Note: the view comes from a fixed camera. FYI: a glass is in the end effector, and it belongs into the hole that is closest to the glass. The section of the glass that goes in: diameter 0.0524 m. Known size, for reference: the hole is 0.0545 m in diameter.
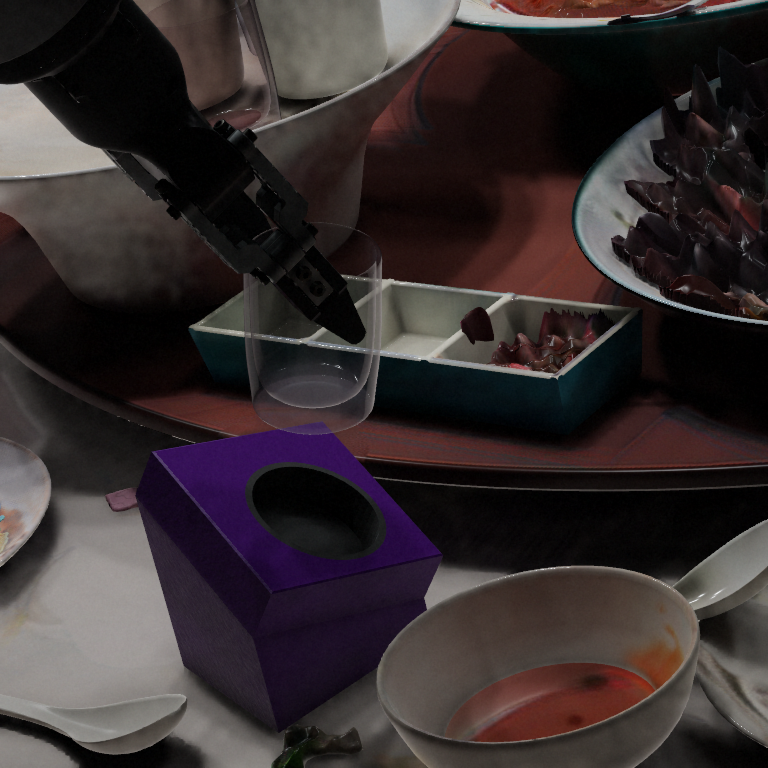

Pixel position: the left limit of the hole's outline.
(254,484)

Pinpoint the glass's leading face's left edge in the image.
(254,398)

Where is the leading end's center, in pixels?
(313,404)

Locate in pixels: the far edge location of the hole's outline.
(330,474)

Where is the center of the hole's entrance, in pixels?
(316,510)

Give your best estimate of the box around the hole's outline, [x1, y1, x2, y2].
[252, 466, 379, 554]

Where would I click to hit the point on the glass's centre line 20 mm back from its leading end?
(313,361)

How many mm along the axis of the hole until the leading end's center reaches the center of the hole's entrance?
38 mm

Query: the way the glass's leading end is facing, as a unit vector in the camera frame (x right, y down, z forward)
[-0.01, 0.86, 0.50]

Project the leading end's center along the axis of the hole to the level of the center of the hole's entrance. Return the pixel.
(284,476)

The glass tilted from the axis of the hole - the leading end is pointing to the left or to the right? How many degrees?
19 deg right

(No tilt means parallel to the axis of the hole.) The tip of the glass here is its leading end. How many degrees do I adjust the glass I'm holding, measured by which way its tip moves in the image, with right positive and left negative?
-19°

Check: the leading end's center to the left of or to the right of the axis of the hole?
left

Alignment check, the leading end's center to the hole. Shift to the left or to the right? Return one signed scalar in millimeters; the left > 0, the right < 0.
-17

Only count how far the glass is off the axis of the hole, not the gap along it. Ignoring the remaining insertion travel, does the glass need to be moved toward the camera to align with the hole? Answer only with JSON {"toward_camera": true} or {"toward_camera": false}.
{"toward_camera": true}

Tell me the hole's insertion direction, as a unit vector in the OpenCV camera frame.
[-0.33, 0.78, 0.54]
